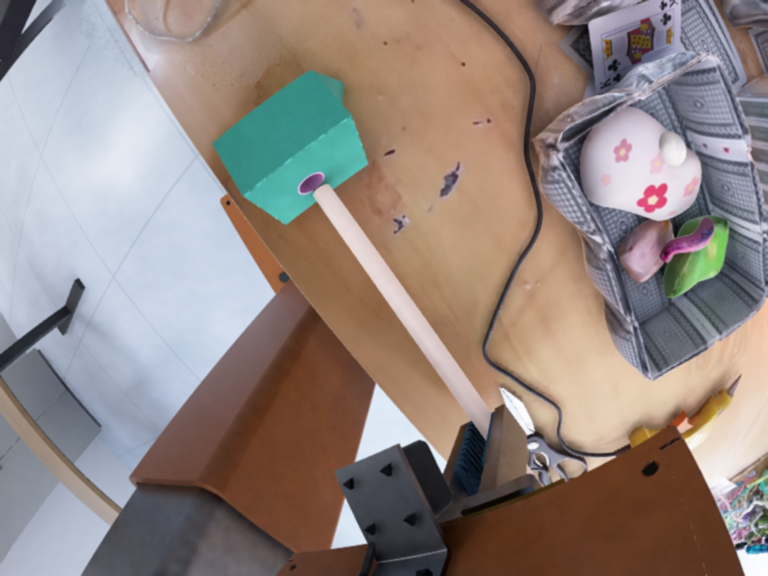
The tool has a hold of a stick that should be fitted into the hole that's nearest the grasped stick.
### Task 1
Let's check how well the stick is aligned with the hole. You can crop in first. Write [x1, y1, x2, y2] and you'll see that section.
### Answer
[280, 150, 380, 250]
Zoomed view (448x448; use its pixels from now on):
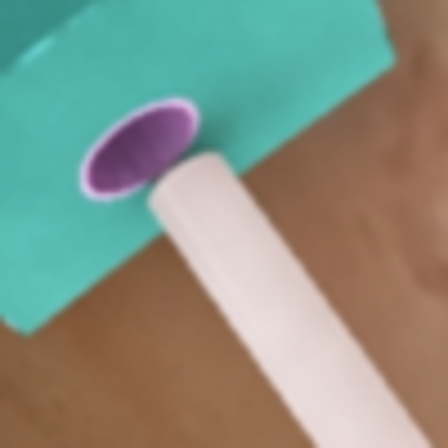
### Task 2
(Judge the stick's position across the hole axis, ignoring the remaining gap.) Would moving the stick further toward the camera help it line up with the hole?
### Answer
Yes
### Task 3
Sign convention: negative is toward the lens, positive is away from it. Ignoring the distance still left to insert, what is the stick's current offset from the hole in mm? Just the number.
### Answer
9
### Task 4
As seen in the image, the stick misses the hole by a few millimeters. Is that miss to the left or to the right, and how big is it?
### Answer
To the right, 2 mm
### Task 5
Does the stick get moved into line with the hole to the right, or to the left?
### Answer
left
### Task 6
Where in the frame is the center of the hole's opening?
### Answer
(140,150)
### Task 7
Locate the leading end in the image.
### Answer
(185,181)
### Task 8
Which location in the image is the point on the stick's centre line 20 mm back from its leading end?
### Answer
(273,303)
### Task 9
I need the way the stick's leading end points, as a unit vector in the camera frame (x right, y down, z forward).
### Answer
[-0.57, -0.81, 0.14]
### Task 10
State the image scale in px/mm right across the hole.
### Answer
8.5
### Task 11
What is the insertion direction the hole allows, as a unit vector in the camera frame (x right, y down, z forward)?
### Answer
[-0.58, -0.80, 0.12]
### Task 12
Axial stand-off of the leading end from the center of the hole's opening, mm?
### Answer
3 mm
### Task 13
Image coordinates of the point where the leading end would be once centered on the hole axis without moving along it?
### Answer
(152,166)
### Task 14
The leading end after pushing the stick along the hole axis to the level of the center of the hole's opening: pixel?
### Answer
(173,165)
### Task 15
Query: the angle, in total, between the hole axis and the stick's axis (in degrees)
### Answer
1
